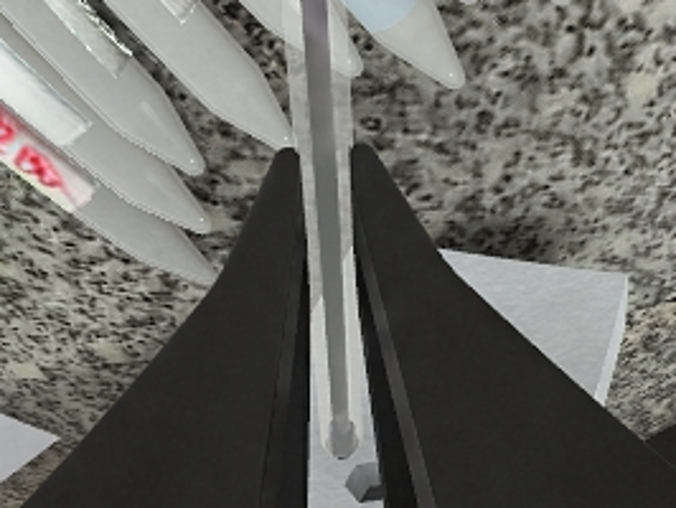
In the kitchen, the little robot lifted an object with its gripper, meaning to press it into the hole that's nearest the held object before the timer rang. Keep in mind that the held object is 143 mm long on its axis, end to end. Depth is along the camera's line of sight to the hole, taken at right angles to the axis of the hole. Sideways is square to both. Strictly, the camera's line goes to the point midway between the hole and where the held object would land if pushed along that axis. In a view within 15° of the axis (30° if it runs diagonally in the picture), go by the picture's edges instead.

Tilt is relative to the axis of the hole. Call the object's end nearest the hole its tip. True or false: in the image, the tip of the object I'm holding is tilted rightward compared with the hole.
False
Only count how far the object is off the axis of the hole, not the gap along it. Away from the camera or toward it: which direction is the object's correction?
Toward the camera.
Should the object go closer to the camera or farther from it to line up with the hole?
Closer
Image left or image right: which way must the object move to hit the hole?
Image right
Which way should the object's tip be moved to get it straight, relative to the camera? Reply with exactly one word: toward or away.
away
